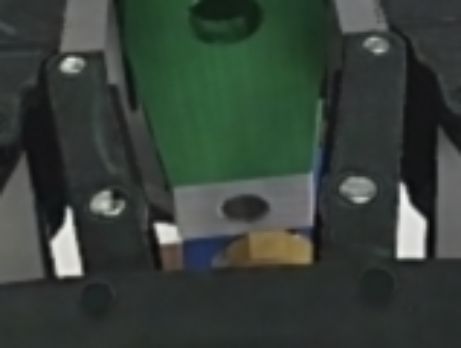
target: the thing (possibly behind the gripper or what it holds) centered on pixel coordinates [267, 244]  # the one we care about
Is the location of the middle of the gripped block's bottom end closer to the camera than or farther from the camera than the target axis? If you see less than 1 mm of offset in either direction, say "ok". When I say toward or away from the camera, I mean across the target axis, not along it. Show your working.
Leading end at (241, 191), target at (267, 244)
Gap along the axis ≈ 26.1 mm
Pushed straight on, it lands at (249, 260)
Its miss has a component of 14.3 px closer to the camera
Scale that way ≈ 4.17 px/mm
Offset = 14.3 / 4.17 = 3.4 mm
Final answer: Closer
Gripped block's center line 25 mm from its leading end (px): (233, 114)
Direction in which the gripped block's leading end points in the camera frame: [0.12, 0.70, 0.70]
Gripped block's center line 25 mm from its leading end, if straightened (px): (231, 113)
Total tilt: 1 degree
